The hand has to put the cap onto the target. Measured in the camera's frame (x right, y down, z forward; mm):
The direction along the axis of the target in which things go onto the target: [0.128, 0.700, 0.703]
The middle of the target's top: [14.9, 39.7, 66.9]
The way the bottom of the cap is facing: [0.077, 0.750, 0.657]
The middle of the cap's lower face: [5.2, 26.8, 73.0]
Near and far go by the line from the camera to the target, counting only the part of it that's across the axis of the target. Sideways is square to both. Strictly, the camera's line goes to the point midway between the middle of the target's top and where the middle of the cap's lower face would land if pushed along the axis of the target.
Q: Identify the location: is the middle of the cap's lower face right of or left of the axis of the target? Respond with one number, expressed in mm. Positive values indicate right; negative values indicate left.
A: -9.4

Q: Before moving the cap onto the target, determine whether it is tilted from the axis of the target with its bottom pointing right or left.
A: Left

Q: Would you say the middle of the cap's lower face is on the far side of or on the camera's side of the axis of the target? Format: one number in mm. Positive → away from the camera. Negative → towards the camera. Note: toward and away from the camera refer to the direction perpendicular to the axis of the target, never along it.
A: 13.2

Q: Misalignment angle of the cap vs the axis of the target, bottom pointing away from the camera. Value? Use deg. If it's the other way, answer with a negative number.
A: -4
